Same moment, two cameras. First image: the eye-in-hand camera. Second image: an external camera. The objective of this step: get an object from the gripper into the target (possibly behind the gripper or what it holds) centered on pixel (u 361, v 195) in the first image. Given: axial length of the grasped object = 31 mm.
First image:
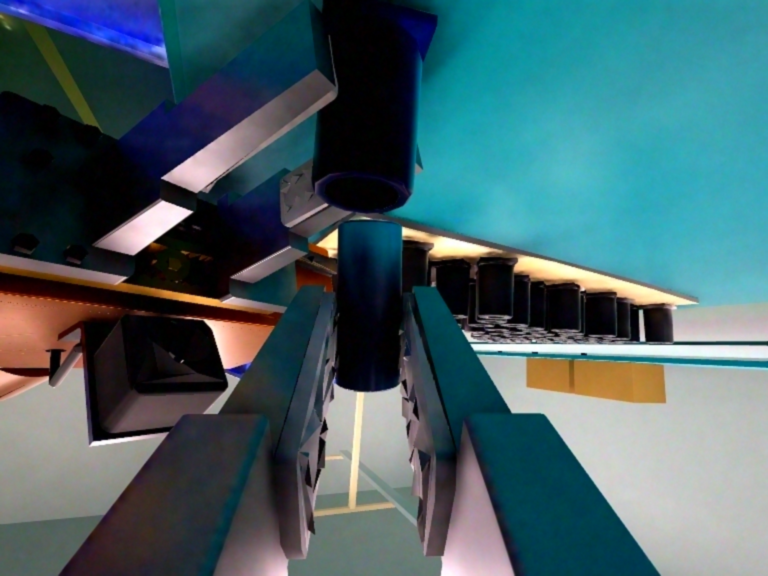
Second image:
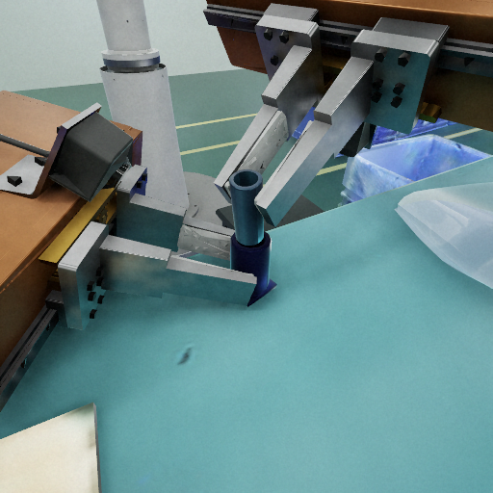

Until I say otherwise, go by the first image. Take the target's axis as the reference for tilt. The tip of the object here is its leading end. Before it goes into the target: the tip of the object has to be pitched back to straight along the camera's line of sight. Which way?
Away from the lens
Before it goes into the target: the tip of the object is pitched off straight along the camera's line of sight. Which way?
Toward the lens
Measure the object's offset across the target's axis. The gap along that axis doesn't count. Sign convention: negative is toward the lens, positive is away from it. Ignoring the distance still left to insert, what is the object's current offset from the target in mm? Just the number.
3.3
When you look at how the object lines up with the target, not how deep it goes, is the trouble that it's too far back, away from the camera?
Yes
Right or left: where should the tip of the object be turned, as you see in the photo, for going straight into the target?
right
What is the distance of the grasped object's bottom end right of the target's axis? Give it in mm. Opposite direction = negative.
2.1
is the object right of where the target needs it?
yes
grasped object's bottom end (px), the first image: x=370, y=224
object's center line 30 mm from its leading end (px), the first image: x=368, y=378
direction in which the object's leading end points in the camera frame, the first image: [0.01, -1.00, 0.00]
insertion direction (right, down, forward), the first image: [0.07, -0.98, 0.18]
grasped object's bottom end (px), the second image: x=249, y=235
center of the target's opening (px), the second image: x=250, y=238
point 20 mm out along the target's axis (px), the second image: x=251, y=200
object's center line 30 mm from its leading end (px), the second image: x=246, y=180
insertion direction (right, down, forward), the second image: [-0.01, 0.77, 0.64]
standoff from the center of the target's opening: 4.5 mm
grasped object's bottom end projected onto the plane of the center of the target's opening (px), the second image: x=249, y=243
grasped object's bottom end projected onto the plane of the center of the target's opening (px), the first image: x=371, y=203
